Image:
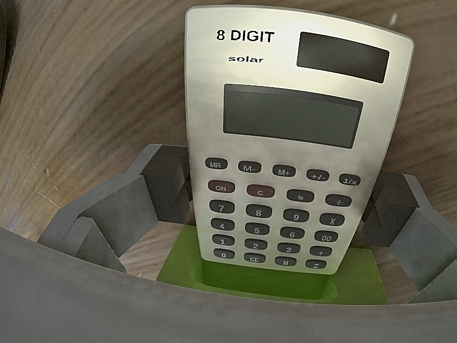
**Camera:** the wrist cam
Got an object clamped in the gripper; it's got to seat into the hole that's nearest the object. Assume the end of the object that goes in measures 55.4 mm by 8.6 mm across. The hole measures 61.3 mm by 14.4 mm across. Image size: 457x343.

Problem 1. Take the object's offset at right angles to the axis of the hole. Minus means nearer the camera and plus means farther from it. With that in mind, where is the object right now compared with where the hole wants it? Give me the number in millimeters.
+4.4 mm

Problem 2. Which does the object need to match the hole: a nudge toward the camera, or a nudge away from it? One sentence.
It needs a nudge toward the camera.

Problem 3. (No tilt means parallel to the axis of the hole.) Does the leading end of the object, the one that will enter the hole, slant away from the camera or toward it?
away

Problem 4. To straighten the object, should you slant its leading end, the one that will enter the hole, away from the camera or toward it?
toward
